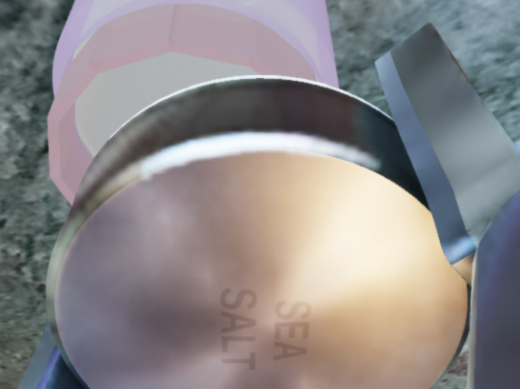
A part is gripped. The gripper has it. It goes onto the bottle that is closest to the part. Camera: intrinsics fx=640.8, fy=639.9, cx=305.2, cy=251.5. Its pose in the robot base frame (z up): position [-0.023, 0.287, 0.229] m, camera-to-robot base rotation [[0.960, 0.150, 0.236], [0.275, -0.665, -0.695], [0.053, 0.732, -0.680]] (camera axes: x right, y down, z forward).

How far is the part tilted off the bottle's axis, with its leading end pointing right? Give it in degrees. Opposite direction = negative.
1
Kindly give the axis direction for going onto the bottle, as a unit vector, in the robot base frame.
[0.00, 0.00, -1.00]
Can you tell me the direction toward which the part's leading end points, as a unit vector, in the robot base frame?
[0.05, -0.18, -0.98]
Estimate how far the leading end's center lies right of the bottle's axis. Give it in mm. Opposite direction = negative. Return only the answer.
9.7
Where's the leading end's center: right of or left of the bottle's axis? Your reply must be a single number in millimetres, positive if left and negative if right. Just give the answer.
-9.7
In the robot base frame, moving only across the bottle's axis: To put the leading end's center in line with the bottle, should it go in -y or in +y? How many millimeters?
2.4 mm -y
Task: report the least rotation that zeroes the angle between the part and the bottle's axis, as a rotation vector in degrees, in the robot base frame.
[10, 3, 0]
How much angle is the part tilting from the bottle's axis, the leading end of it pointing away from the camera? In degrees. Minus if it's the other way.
11
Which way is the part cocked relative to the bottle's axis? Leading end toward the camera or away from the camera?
away
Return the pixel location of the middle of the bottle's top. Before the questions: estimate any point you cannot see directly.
[192, 170]
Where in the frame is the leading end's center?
[265, 251]
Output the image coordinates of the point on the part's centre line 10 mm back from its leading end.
[265, 305]
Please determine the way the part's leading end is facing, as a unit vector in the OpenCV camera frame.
[-0.05, -0.59, 0.80]
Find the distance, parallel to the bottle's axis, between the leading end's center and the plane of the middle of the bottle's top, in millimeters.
15.4 mm
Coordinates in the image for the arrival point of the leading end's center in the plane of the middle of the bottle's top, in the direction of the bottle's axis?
[264, 169]
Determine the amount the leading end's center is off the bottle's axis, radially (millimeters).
9.8
